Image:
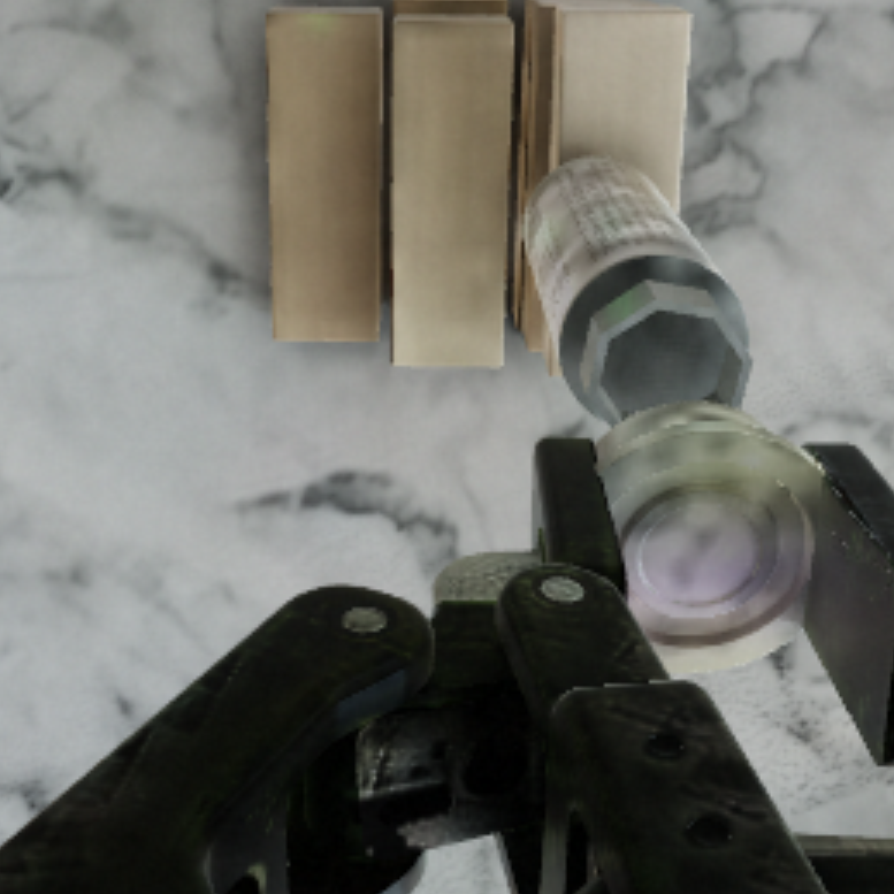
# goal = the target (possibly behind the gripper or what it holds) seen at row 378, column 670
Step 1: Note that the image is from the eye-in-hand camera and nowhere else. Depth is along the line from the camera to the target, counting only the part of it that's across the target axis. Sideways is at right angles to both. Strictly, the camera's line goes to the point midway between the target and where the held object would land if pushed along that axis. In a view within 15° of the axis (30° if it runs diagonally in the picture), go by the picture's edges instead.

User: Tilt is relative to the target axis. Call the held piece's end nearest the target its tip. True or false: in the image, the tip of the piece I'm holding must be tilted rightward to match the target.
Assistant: False

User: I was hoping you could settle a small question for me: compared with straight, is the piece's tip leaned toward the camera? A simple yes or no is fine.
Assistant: Yes

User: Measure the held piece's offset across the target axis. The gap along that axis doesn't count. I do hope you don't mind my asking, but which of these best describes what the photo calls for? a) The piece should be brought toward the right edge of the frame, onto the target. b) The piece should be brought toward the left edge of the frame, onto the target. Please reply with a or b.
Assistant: a

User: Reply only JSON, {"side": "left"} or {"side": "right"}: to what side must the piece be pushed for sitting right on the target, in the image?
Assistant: {"side": "right"}

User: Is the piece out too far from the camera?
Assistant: Yes

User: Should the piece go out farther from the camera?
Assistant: No
